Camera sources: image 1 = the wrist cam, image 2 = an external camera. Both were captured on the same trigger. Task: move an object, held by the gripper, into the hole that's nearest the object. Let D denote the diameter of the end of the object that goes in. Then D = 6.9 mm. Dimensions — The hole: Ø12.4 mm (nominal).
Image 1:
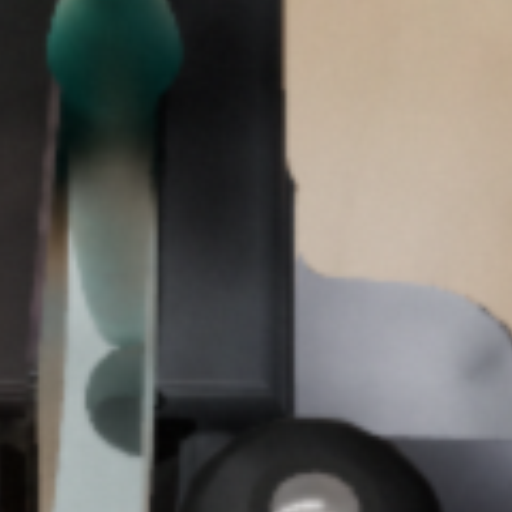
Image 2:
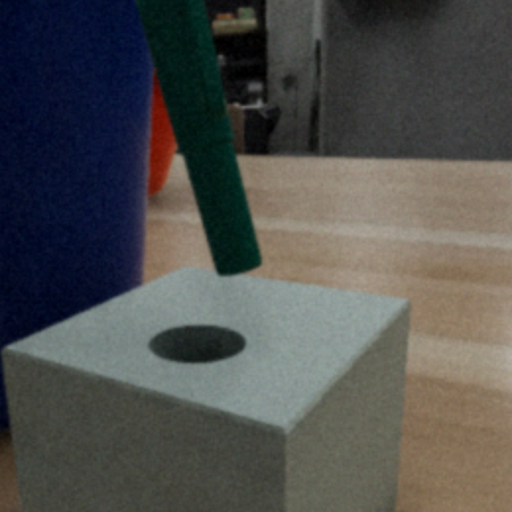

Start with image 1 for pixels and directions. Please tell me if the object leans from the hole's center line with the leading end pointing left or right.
Right

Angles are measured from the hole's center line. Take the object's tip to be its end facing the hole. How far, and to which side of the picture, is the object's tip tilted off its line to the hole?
2° to the right

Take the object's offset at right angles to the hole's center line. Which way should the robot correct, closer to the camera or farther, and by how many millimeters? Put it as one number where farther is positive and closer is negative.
-4.1 mm

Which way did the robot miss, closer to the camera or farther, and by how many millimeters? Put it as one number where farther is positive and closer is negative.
+4.1 mm

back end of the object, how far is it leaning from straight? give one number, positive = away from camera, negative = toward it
-16°
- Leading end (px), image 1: (124, 319)
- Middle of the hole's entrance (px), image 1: (144, 398)
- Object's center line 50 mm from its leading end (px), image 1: (122, 247)
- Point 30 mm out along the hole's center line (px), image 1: (182, 288)
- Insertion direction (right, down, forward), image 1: [-0.17, 0.51, 0.84]
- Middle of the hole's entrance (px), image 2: (197, 342)
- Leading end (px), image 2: (240, 271)
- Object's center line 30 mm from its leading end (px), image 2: (177, 33)
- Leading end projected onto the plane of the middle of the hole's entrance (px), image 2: (240, 335)
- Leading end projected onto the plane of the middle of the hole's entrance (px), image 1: (114, 350)

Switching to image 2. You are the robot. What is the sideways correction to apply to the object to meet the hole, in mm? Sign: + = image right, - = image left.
-5.7 mm
